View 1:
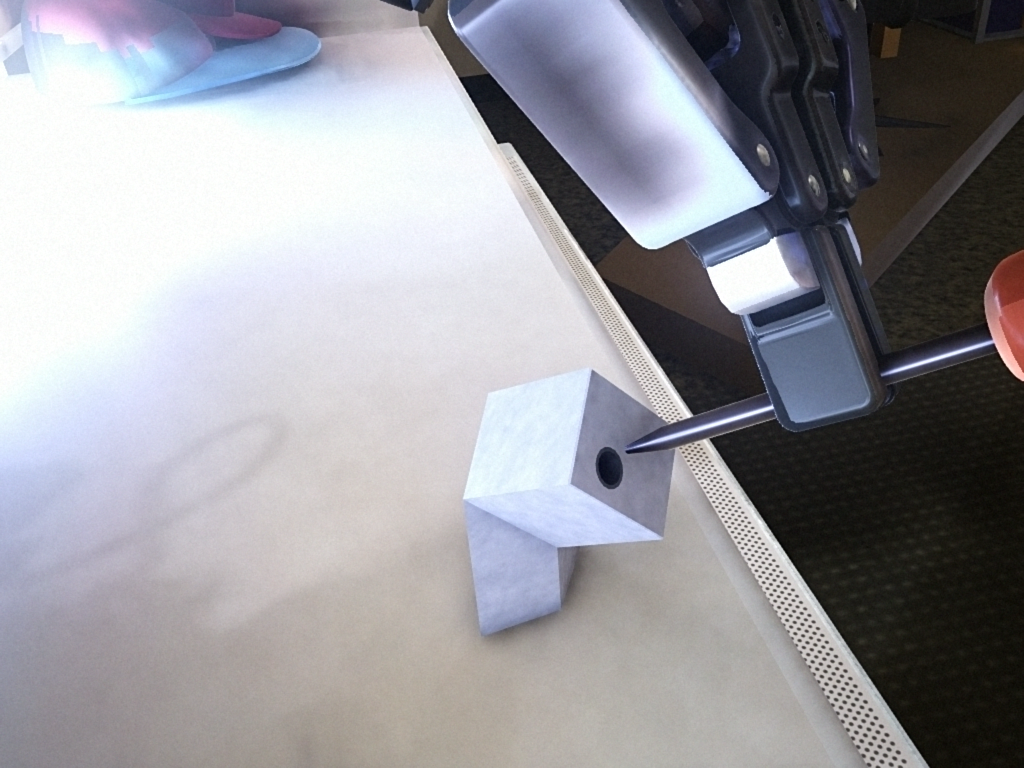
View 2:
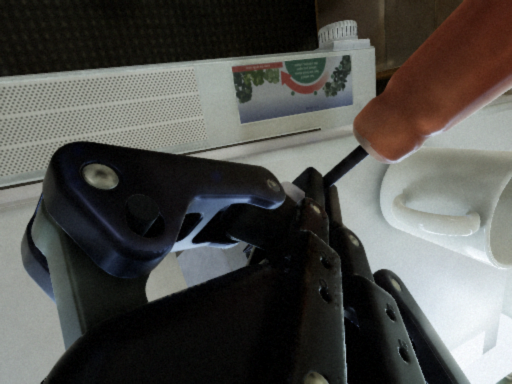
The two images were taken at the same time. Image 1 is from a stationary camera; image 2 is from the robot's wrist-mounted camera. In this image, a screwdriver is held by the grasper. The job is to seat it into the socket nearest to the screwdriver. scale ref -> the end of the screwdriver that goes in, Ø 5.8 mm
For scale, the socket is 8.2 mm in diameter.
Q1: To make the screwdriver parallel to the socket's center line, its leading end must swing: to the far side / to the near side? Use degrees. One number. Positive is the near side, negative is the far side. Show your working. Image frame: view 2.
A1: Leading end at (244, 251)
50 mm back along its center line: (303, 201)
If it were straight, that would be at (306, 198)
The difference has a component of 3.3 px to the near side
At about 0.6 px/mm, that's 3.3 / 0.6 = 5.5 mm
Its back end leans asin(5.5 / 50) = 6° that way, so its leading end points to the far side
Answer: 6
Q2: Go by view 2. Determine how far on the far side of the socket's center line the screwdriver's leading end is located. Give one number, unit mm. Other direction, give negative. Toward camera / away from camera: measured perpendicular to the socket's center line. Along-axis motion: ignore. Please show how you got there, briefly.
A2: View 2: leading end at (244, 251), socket at (252, 257)
View 1: leading end at (627, 450), socket at (609, 468)
Let g be the gap along the axis, d the offset away from view 2's camera, and s the offset downward in view 2
s ≈ -5.5 mm
In view 2 it looks -1.5 mm out along the axis: 0.83 g + 0.56 d + 0.01 s = -1.5
In view 1 it looks -3.7 mm across the axis (down is positive): 0.99 d - 0.17 s = -3.7
Solving: g = 1.4 mm, d = -4.7 mm
Answer: -4.7
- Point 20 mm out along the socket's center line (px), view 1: (678, 457)
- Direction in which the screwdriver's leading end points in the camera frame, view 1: [-0.69, 0.29, 0.66]
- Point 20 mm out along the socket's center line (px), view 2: (274, 238)
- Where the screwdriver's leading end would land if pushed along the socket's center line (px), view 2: (242, 252)
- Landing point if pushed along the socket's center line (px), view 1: (622, 450)
